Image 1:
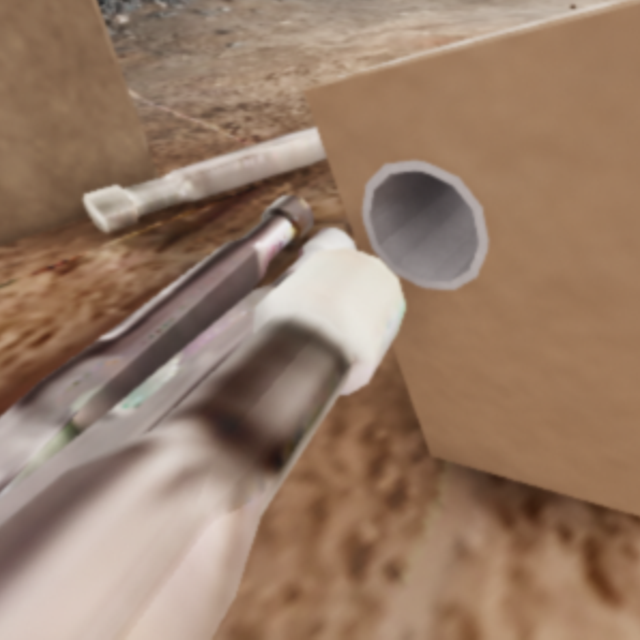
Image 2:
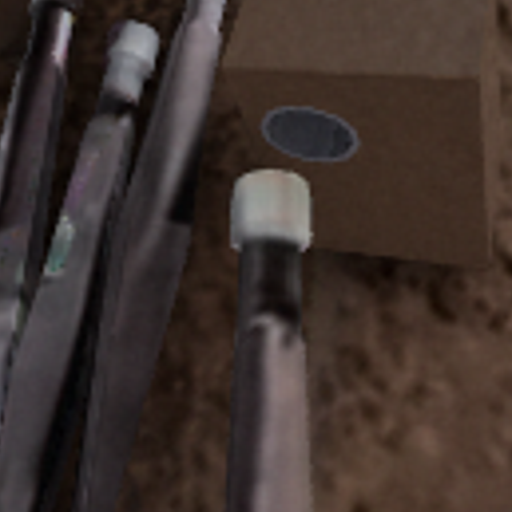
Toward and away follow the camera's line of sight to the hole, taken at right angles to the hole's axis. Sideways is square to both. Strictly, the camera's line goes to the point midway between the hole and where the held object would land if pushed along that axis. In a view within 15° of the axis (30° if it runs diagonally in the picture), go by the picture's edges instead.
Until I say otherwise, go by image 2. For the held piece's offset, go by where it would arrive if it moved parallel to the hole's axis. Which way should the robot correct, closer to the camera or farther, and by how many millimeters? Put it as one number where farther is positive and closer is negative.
-9.3 mm
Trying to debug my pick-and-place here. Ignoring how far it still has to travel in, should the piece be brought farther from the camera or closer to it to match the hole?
Closer
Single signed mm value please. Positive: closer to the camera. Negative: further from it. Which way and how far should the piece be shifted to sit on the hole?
9.3
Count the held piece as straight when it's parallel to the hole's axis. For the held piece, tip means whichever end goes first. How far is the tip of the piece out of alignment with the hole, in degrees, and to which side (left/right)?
12 degrees, left
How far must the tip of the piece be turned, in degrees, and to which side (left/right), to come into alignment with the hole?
12 degrees, right
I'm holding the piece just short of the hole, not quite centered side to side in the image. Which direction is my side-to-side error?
Leftward.
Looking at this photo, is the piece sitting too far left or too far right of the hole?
It's sitting too far left.
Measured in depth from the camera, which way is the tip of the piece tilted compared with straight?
Away from the camera
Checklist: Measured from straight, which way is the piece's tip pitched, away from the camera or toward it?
The tip is pitched 7° away from the camera.
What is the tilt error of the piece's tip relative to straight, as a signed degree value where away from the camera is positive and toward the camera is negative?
+7°
